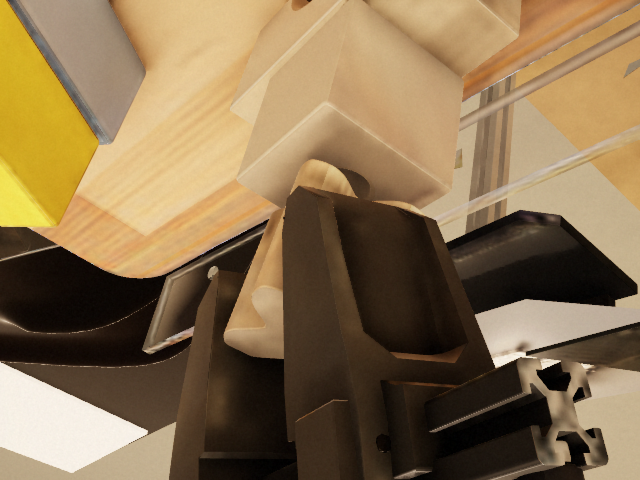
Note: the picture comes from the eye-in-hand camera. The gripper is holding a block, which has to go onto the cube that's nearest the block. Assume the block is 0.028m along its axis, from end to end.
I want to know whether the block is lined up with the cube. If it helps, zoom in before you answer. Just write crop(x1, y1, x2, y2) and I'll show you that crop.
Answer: crop(140, 30, 490, 380)
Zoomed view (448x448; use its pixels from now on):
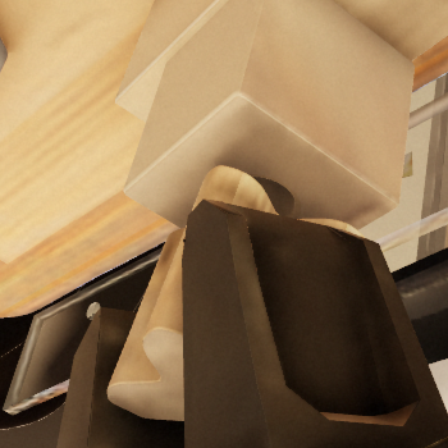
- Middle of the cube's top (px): [255, 200]
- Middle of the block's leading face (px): [261, 242]
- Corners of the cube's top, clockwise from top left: [117, 194], [237, 91], [403, 207], [269, 285]
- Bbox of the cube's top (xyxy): [117, 91, 403, 285]
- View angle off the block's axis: 51 deg
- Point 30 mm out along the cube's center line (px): [211, 380]
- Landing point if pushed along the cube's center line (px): [266, 222]
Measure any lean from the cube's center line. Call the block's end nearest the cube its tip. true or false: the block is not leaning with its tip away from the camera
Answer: false
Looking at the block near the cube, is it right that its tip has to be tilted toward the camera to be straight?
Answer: Yes
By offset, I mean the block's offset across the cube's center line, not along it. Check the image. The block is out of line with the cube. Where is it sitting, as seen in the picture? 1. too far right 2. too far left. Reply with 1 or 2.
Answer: 1
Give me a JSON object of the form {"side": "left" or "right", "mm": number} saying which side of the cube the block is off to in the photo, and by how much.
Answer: {"side": "right", "mm": 2.2}
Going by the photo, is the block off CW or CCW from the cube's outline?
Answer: It's off 14° CCW.
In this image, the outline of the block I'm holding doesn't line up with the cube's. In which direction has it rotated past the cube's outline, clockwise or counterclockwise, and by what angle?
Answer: Counterclockwise, 14°.
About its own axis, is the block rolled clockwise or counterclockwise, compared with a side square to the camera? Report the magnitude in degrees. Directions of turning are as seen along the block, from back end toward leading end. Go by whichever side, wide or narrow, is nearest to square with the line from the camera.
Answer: Clockwise, 13 deg
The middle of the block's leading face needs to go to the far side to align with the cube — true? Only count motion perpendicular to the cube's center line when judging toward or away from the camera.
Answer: No
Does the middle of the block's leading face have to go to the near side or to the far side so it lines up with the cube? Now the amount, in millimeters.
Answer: Near side, 4.4 mm
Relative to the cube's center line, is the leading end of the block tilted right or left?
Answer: Right
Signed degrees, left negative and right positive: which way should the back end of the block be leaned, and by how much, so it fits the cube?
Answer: +4°
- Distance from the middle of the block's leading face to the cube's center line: 4.9 mm
